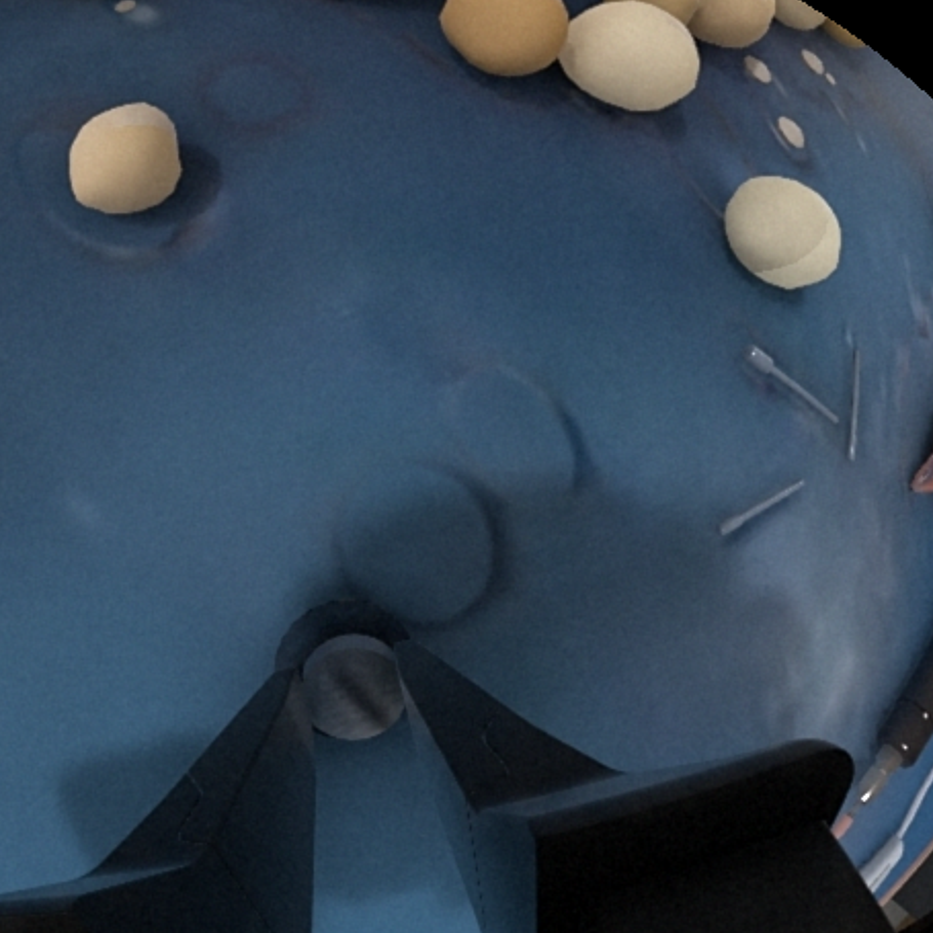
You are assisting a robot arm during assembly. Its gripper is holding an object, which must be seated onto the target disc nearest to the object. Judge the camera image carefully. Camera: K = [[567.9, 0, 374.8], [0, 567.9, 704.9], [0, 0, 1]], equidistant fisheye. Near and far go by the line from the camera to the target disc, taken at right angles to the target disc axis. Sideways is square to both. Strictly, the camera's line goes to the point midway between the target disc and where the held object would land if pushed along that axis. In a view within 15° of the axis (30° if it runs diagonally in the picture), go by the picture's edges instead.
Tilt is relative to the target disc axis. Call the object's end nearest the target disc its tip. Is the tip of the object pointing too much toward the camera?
Yes
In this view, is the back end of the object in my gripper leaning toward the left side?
Yes
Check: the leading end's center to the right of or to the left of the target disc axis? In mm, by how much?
Right, 0.4 mm
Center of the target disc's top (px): [346, 671]
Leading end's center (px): [353, 680]
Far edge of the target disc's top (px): [374, 731]
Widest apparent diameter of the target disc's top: 144 px
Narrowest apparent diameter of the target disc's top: 135 px
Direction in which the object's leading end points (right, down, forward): [-0.06, -0.52, 0.85]
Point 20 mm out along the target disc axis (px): [363, 708]
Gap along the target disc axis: 5.7 mm
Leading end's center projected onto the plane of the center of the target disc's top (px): [348, 671]
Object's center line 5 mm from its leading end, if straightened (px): [357, 689]
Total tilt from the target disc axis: 12°
